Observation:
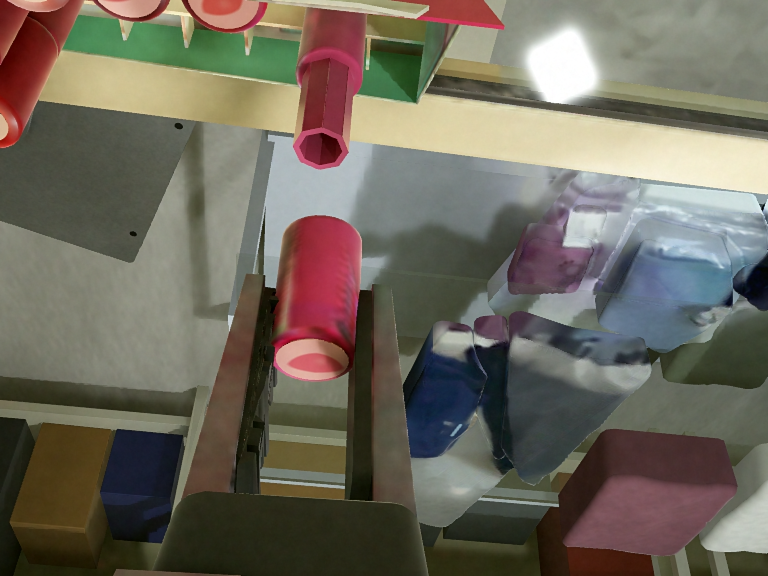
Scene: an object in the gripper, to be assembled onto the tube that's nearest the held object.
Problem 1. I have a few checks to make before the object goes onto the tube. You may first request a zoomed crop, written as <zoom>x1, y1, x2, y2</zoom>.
<zoom>190, 30, 560, 400</zoom>
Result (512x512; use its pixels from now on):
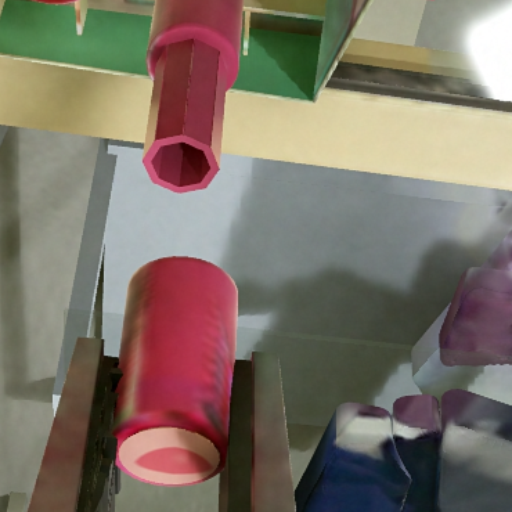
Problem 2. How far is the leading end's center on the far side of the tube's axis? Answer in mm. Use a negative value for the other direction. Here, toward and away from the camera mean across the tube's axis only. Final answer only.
+1.7
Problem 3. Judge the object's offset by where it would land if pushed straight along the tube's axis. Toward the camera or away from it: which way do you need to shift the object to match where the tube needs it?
Toward
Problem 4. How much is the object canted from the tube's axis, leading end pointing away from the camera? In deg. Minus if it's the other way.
-1
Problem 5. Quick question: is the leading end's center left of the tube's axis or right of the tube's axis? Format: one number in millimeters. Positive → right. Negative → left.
+2.5
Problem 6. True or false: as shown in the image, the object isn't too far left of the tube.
True
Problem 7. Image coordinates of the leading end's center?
(183, 292)
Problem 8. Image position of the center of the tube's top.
(181, 164)
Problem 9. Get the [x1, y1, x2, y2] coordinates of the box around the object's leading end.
[127, 254, 238, 327]
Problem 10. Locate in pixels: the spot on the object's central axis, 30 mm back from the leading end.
(169, 456)
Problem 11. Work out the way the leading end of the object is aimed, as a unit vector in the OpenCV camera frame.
[0.02, -0.78, 0.62]
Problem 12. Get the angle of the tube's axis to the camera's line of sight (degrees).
41°
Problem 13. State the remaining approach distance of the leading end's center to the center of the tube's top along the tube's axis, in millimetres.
27.0 mm
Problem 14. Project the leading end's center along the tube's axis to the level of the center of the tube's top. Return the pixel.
(194, 174)
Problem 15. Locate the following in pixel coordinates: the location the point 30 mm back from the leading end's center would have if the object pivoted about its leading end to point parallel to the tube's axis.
(166, 454)
